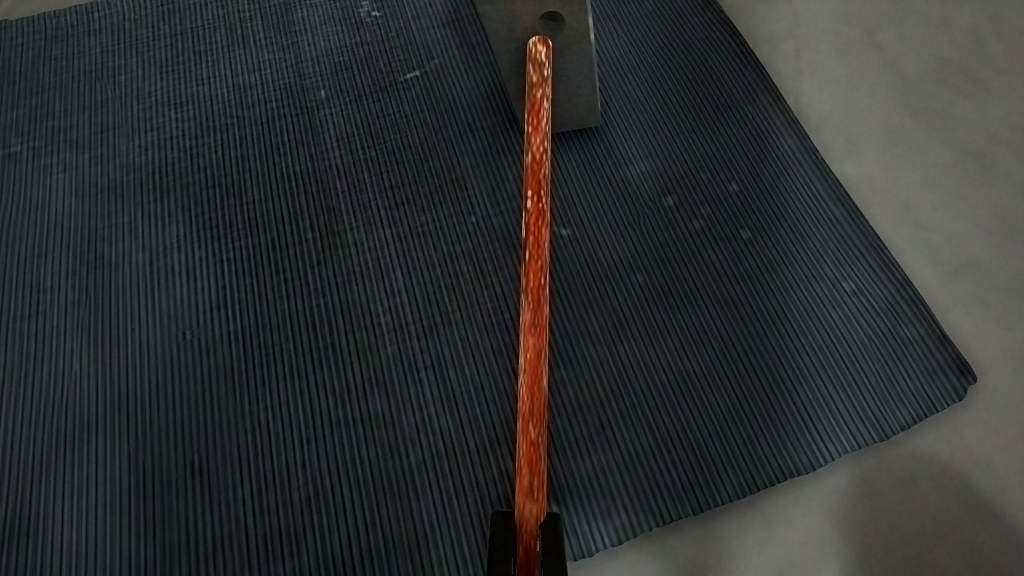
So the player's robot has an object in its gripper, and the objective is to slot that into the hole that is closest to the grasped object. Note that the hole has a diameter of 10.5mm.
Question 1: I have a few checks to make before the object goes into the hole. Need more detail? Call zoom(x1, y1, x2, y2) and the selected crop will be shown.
zoom(480, 0, 600, 120)
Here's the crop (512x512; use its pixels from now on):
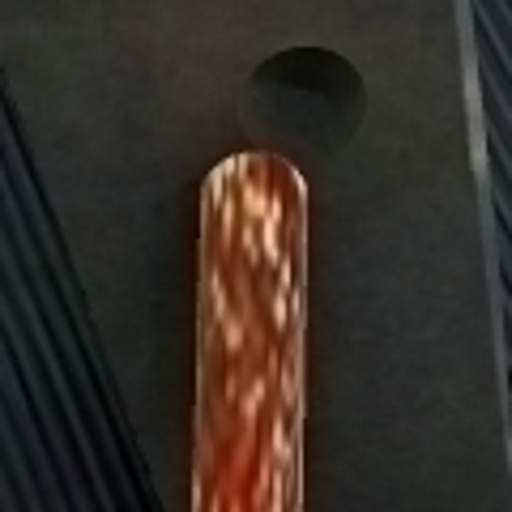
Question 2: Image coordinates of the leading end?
(253, 189)
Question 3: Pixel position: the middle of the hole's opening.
(302, 106)
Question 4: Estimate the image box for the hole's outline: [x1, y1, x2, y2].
[239, 46, 366, 162]
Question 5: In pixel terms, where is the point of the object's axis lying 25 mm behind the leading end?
(248, 461)
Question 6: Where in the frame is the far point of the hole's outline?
(302, 162)
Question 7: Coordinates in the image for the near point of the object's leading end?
(252, 149)
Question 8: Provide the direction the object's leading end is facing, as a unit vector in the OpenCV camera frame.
[0.03, -0.98, 0.21]
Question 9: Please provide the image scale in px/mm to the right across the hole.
12.2
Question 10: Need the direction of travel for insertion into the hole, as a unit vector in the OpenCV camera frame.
[0.02, -0.94, 0.34]
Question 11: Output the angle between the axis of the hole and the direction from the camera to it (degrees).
39°
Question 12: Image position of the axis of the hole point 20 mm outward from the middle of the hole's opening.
(306, 292)
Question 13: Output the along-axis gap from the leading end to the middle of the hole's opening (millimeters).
7.0 mm
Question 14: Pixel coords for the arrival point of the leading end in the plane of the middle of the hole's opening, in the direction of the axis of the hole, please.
(253, 126)
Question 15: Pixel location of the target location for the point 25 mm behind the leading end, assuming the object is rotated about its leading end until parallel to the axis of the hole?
(255, 430)
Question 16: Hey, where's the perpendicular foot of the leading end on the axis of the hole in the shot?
(304, 169)
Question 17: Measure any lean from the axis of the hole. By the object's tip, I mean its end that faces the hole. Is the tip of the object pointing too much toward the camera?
Yes
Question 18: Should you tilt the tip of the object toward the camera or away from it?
away
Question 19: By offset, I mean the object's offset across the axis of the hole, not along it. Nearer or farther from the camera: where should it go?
nearer
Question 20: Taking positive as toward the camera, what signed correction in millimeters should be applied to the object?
+1.6 mm
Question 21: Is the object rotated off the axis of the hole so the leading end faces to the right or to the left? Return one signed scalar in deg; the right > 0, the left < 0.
+2
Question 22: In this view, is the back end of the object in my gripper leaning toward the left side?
Yes
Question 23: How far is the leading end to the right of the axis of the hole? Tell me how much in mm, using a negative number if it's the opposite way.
-4.1
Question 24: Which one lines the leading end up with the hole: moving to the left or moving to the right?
Right
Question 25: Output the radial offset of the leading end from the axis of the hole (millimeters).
4.4 mm
